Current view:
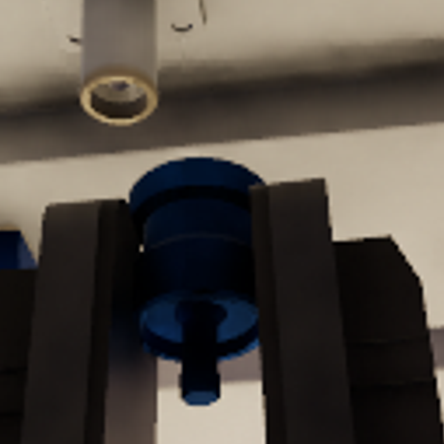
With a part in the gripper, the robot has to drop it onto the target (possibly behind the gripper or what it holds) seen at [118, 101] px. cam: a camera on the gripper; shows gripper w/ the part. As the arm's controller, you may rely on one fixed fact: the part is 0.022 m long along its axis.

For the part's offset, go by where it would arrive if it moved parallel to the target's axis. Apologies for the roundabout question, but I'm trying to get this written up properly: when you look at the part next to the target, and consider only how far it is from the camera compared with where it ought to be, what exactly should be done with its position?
Move it farther from the camera
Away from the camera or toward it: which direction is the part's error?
Toward the camera.
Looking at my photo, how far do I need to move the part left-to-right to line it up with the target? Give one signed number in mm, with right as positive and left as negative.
-8.4 mm
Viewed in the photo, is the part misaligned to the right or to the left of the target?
Right
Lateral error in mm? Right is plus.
8.4 mm
